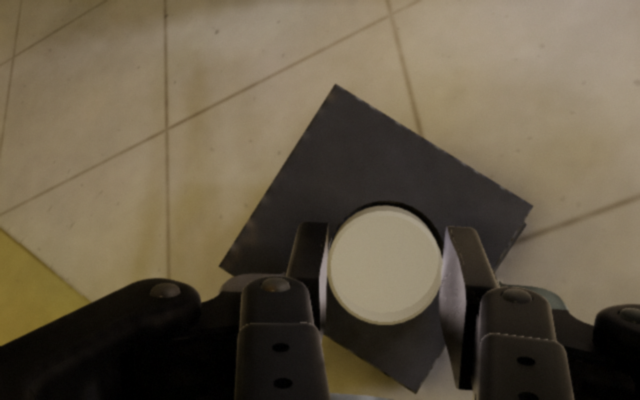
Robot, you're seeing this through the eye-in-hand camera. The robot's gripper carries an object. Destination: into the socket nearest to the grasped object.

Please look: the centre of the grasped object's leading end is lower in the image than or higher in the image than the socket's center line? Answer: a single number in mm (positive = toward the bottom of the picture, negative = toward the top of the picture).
-0.1
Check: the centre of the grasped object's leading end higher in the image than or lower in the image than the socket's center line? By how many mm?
Higher, 0.1 mm
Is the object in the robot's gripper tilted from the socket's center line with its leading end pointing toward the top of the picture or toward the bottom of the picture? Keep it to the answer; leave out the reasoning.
Up
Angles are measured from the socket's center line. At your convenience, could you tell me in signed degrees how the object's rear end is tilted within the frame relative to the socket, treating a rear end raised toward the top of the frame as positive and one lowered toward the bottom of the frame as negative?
-9°
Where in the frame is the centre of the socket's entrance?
[386, 259]
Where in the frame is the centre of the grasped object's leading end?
[383, 259]
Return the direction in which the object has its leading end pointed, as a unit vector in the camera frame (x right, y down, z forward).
[0.07, -0.09, 0.99]
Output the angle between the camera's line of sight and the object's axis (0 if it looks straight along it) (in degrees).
10°
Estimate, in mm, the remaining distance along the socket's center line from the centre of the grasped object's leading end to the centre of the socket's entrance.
Hard to tell from nearly end-on: roughly 0 to 8 mm. A side view would settle it.
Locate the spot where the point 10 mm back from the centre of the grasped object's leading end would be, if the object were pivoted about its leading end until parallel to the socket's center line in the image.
[385, 260]
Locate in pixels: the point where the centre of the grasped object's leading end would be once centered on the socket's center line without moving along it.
[387, 259]
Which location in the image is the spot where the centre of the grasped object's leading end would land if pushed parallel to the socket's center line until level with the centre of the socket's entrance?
[383, 259]
